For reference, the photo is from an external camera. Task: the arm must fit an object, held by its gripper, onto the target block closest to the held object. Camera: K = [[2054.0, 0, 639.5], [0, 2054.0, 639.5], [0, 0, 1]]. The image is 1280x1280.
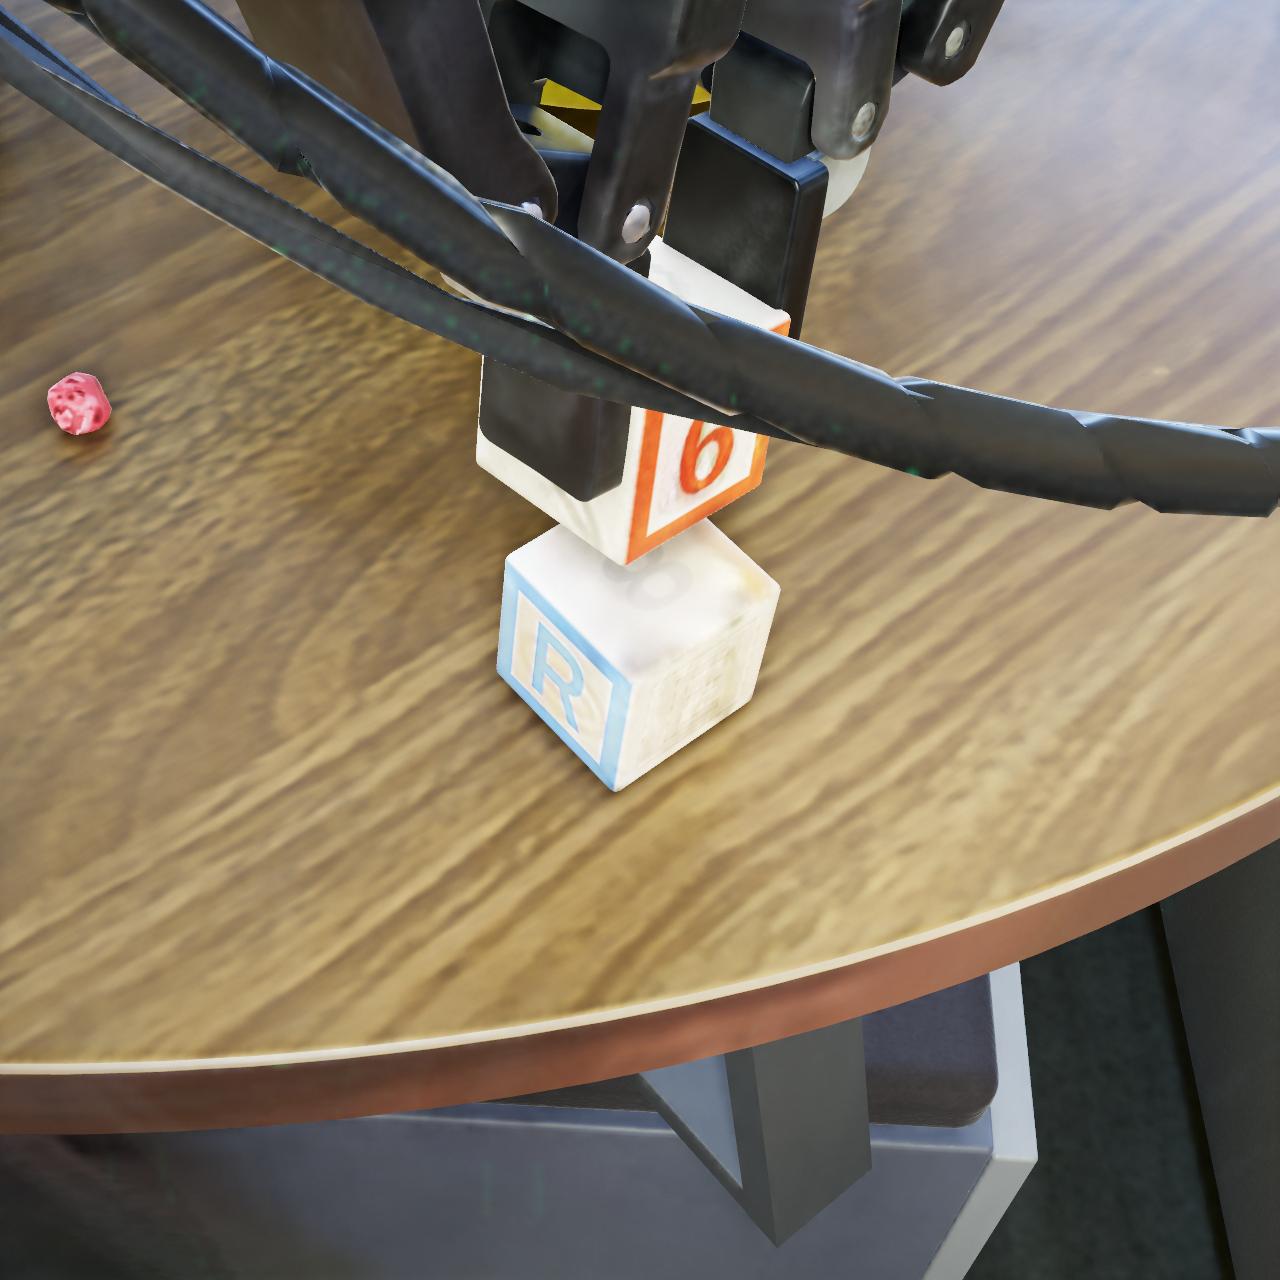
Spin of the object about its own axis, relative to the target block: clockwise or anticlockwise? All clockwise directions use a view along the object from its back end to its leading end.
anticlockwise
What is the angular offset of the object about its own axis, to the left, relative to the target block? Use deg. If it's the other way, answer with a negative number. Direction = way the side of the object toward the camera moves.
-4
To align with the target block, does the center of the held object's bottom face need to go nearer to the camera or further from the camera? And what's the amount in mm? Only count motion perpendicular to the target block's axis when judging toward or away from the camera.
nearer, 11.4 mm
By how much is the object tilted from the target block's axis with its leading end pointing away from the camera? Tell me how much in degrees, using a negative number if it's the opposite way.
-11
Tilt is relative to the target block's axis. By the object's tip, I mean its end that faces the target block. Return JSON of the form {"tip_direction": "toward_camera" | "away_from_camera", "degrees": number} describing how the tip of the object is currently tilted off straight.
{"tip_direction": "toward_camera", "degrees": 11}
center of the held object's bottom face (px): [618, 475]
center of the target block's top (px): [644, 570]
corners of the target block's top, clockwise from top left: [501, 555], [652, 463], [786, 585], [634, 686]
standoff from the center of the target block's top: 6.5 mm
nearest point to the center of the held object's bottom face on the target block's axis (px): [648, 541]
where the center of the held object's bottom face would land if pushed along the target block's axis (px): [615, 505]
